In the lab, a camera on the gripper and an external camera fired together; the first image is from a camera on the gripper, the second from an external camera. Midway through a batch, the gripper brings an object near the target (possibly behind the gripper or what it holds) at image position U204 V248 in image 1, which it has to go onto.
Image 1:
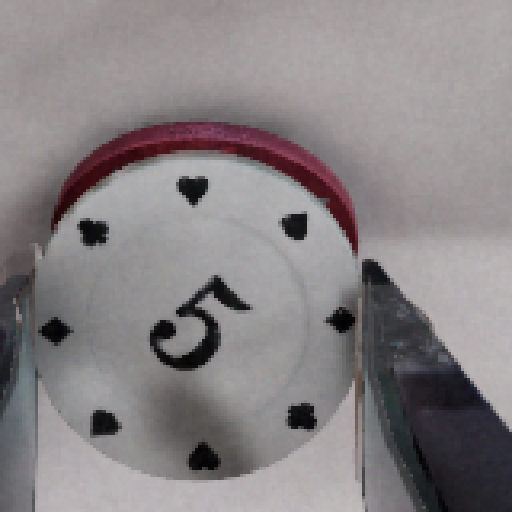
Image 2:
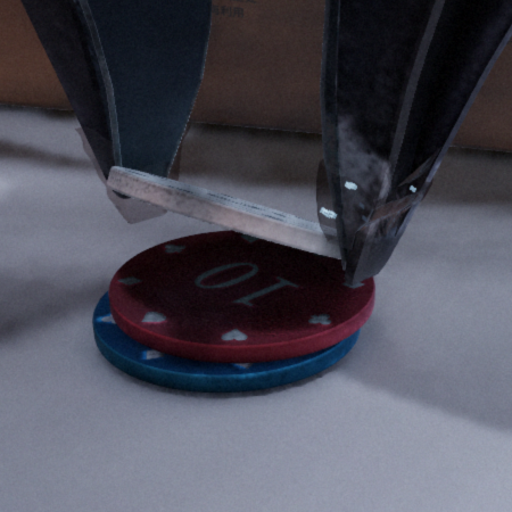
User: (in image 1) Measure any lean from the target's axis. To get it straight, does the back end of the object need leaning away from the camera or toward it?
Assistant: Away from the camera

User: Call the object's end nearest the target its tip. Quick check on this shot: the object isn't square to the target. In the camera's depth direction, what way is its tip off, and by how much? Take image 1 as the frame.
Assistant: Away from the camera, 26.7°
